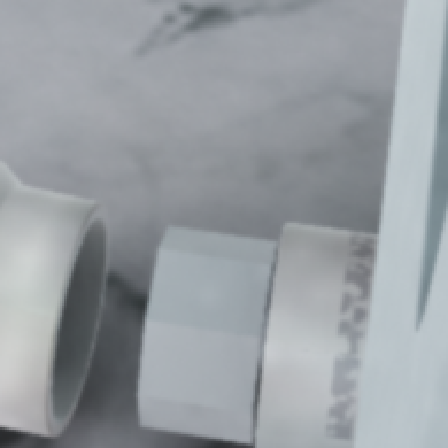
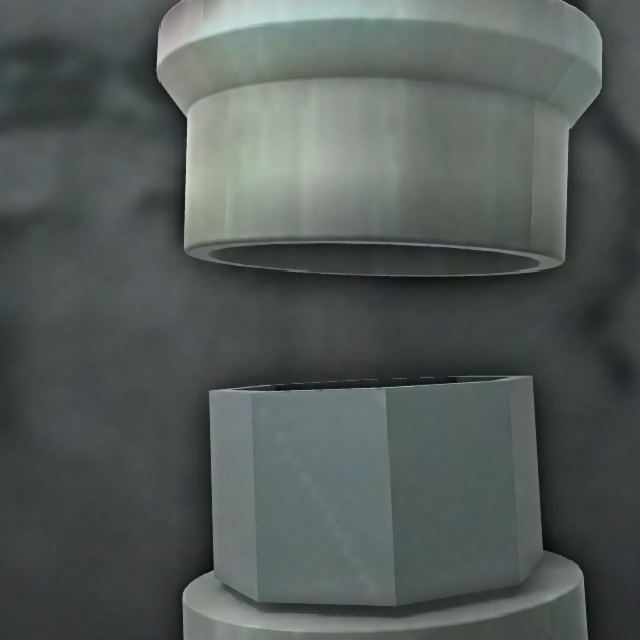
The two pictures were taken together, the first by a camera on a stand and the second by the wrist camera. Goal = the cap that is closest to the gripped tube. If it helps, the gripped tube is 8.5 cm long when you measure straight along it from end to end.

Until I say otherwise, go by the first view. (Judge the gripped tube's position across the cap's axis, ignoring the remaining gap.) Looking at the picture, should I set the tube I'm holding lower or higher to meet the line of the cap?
lower
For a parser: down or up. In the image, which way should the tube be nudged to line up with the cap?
down
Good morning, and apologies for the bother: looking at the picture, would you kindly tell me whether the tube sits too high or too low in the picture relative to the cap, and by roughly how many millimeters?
Too high, by 1.2 mm
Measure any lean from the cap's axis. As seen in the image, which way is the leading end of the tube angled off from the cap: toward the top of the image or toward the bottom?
bottom
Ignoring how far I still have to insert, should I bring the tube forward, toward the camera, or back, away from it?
I should bring it back.
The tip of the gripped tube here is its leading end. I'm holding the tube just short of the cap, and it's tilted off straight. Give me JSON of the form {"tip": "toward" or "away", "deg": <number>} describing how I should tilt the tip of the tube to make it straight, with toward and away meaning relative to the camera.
{"tip": "away", "deg": 3}
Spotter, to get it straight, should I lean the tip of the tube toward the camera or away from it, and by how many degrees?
Away from the camera, 3°
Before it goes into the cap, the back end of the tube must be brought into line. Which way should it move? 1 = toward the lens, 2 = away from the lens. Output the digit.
1
